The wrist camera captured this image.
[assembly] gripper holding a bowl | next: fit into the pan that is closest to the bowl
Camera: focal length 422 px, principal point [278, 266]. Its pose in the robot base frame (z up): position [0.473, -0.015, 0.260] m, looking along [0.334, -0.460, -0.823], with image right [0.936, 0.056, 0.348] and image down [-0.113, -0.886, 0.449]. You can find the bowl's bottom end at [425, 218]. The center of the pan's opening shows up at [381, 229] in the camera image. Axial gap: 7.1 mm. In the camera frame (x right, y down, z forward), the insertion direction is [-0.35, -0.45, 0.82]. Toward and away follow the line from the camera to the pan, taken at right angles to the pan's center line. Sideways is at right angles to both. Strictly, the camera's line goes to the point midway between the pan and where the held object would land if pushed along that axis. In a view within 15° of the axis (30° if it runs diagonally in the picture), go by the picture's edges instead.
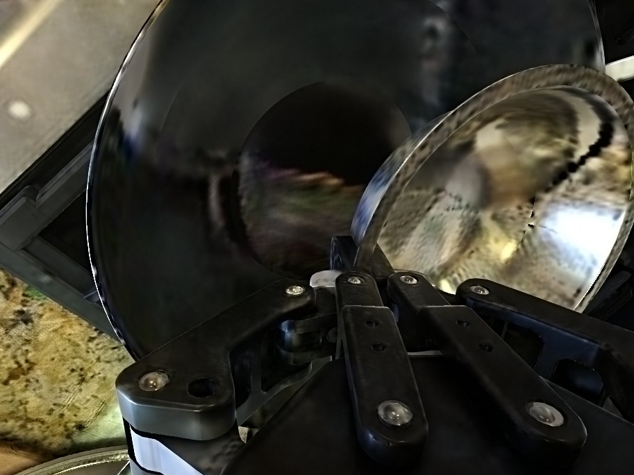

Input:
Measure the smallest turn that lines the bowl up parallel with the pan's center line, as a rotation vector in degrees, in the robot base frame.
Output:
[1, 0, 0]
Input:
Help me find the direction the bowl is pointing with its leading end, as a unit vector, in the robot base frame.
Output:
[0.00, -0.02, -1.00]
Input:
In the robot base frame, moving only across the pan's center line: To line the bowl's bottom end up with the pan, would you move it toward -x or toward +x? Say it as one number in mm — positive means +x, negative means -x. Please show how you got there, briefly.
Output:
Move toward the bottom of the picture ≈ 15.5 mm, along [-0.49, -0.87, 0.00]
Move further from the camera ≈ -12.8 mm, along [0.87, -0.49, 0.00]
x: 15.5 × -0.49 + -12.8 × 0.87 = -18.7 mm
Answer: -18.7
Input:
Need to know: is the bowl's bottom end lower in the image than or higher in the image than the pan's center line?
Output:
Higher
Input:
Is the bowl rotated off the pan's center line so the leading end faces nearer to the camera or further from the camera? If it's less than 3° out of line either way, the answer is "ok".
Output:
ok
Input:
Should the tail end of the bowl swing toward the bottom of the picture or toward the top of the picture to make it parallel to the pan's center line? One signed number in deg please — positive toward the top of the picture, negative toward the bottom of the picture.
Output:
-1
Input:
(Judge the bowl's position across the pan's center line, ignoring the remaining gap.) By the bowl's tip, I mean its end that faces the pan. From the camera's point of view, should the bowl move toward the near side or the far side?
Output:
Toward the near side.
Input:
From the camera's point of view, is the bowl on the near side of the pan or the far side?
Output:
The far side.
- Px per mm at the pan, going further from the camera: 1.6
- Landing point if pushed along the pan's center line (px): [416, 212]
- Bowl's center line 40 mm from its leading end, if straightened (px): [488, 253]
